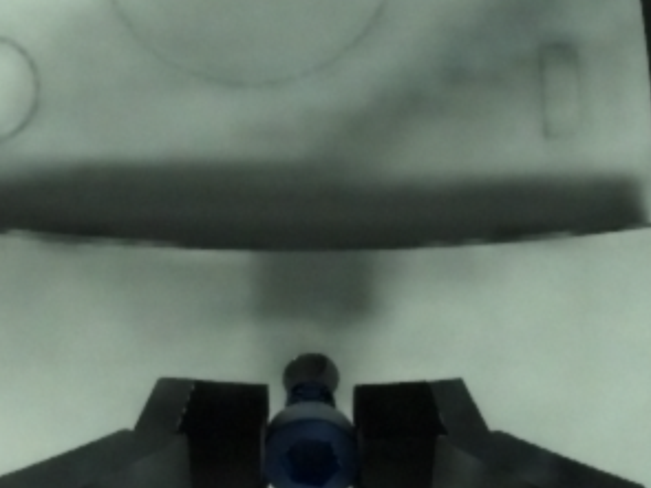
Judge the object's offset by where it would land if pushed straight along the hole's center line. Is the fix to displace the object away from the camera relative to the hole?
No

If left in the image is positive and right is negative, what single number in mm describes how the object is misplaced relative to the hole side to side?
+1.5 mm

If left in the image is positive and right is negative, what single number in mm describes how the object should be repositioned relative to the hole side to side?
-1.5 mm

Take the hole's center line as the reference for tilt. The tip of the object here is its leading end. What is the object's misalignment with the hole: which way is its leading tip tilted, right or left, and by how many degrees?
Right, 6 degrees

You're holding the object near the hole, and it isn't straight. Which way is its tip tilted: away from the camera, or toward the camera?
away

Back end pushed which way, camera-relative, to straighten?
Away from the camera.
